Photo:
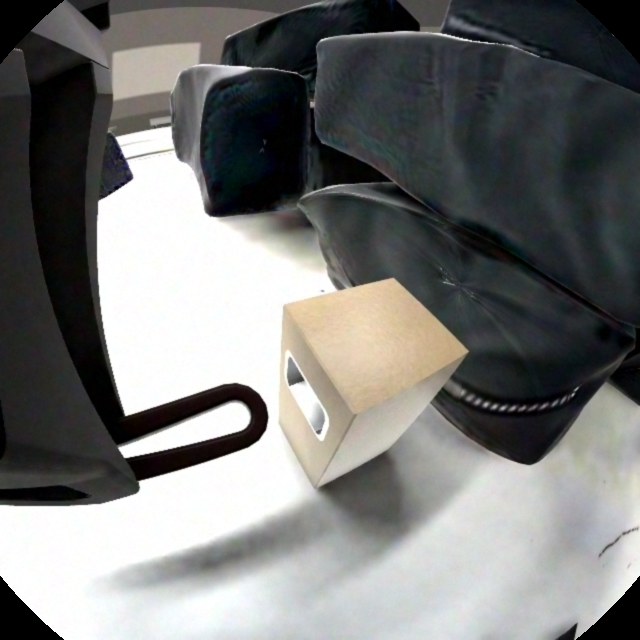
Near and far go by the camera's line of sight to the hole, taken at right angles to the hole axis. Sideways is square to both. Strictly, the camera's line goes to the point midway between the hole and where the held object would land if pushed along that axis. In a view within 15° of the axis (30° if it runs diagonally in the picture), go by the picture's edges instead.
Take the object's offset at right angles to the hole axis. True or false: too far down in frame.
False

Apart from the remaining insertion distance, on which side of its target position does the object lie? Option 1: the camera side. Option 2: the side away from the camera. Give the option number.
1

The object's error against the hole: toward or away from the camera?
Toward

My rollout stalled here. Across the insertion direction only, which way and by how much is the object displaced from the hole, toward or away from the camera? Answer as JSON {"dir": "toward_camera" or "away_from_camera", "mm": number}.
{"dir": "toward_camera", "mm": 5.9}
